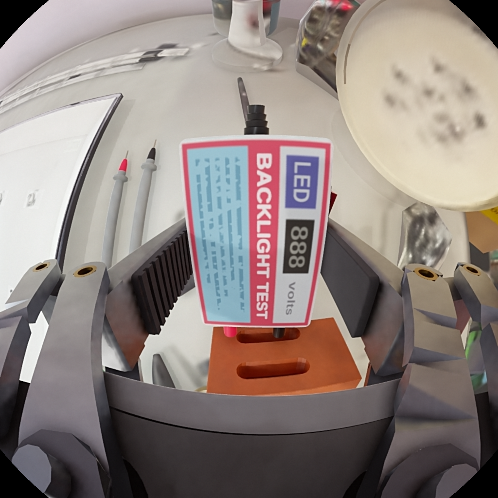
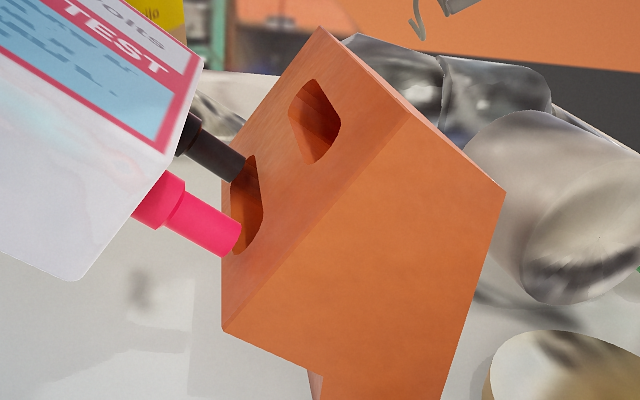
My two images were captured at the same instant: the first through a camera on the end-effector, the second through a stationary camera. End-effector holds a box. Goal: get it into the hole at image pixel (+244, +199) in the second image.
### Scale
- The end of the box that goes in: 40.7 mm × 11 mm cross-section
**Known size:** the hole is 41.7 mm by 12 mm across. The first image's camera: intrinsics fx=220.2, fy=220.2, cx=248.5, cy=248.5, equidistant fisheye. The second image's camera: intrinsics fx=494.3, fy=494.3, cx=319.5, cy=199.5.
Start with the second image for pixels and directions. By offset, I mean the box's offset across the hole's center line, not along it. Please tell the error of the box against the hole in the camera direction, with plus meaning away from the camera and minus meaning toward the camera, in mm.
-9.1 mm

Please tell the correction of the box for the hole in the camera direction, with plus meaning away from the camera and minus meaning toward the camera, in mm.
+9.1 mm

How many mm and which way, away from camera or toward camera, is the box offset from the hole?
9.1 mm toward the camera.

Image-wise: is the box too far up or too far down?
Too far down
